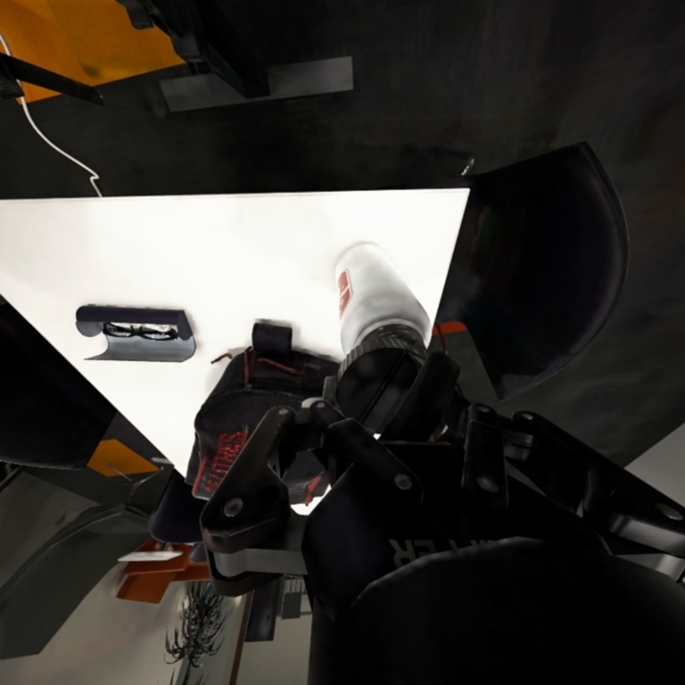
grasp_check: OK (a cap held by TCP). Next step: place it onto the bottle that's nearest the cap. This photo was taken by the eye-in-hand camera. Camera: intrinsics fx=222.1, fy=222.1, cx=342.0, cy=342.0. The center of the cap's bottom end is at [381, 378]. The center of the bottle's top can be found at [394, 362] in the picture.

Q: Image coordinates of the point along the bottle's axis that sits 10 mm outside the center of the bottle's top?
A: [396, 370]
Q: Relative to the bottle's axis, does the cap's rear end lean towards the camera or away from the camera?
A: towards
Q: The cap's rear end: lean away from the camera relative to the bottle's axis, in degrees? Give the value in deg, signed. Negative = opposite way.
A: -17
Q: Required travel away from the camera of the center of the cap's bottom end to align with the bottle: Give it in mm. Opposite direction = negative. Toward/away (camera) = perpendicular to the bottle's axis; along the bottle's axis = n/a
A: 8.7
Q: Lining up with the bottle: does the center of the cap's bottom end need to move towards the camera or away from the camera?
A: away
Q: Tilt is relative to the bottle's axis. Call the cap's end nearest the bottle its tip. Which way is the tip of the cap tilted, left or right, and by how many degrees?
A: Left, 3 degrees
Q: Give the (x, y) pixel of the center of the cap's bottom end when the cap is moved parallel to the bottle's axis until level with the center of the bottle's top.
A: [377, 359]
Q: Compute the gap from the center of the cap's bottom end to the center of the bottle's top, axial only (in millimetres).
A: 22.6 mm
